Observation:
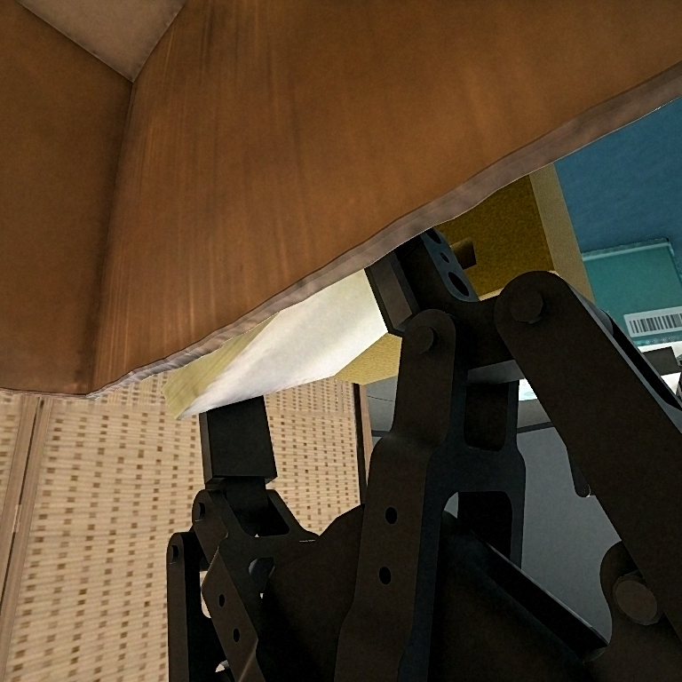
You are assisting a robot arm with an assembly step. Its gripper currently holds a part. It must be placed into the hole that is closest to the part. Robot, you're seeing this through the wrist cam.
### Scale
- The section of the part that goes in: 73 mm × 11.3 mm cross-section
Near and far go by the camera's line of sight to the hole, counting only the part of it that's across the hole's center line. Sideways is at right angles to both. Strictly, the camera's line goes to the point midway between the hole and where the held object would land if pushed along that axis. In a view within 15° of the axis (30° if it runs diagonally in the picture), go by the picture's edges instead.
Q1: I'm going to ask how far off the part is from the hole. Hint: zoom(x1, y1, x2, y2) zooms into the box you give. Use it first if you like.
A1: zoom(220, 160, 630, 570)
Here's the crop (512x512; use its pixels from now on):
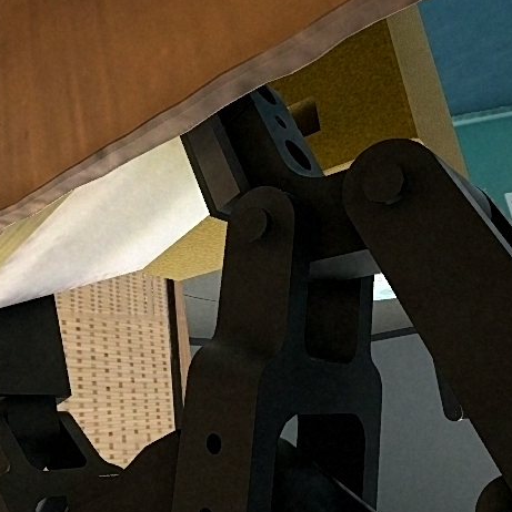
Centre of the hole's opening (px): (215, 157)
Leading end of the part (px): (204, 196)
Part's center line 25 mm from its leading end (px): (159, 201)
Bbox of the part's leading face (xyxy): [126, 107, 303, 269]
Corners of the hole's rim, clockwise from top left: (135, 178), (313, 94), (321, 130), (137, 207)
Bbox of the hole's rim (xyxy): [135, 94, 321, 207]
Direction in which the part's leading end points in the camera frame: [0.59, -0.09, 0.80]
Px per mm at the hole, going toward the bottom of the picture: 3.0
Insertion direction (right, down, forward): [0.67, 0.22, 0.71]
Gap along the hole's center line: 7.3 mm
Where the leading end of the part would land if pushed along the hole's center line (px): (218, 202)

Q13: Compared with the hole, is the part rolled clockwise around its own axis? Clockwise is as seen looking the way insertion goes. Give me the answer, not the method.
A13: No

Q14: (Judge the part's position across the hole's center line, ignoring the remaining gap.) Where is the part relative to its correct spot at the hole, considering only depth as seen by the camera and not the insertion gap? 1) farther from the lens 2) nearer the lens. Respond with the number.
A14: 2

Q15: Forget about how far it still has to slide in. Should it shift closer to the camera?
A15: No

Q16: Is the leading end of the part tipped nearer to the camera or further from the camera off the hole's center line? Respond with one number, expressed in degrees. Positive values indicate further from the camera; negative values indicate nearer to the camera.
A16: +14.4

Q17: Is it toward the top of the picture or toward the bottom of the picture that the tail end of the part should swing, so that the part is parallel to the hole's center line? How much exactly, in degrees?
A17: 13.5° up

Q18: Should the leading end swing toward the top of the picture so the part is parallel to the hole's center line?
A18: No
